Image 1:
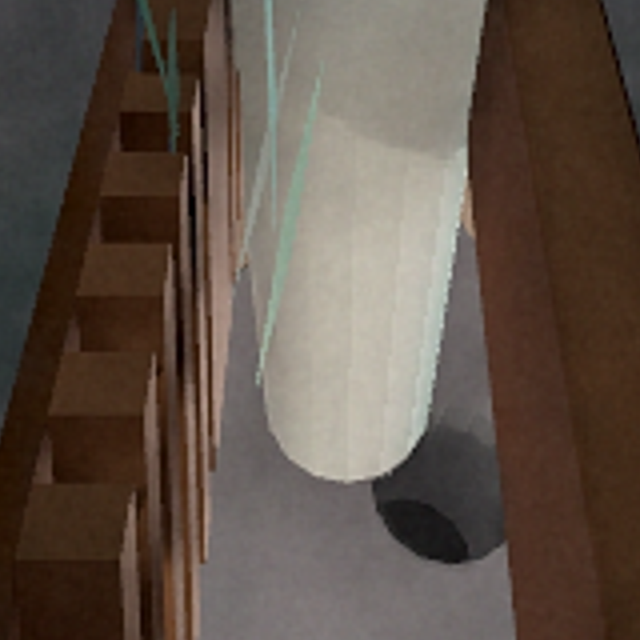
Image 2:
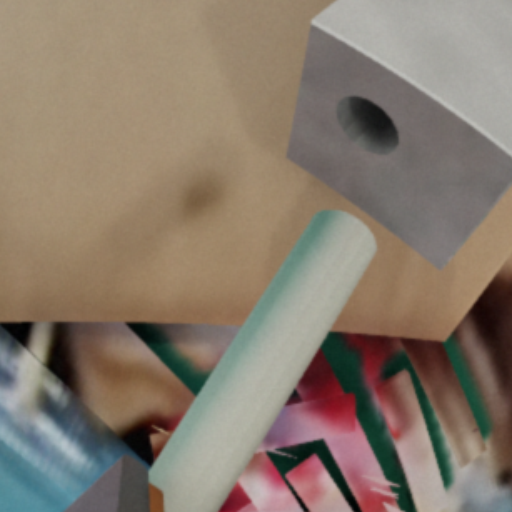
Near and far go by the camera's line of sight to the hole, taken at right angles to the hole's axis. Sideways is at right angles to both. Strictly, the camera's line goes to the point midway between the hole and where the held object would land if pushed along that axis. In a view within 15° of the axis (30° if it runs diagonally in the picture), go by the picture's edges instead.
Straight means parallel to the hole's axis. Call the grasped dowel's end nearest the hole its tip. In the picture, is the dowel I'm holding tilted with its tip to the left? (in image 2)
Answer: Yes
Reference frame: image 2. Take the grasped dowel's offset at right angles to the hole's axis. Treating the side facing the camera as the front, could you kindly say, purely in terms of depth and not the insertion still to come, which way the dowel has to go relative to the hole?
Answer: Toward the front
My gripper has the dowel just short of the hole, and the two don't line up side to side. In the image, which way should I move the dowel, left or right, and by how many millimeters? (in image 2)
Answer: Left, 8.4 mm
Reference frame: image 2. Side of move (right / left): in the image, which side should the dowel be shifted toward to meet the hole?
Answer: Left
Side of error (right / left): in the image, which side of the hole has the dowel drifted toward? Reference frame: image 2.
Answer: Right
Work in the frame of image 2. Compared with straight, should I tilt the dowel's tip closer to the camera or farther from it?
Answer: Closer to the camera.
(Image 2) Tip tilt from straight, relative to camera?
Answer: 2° away from the camera.
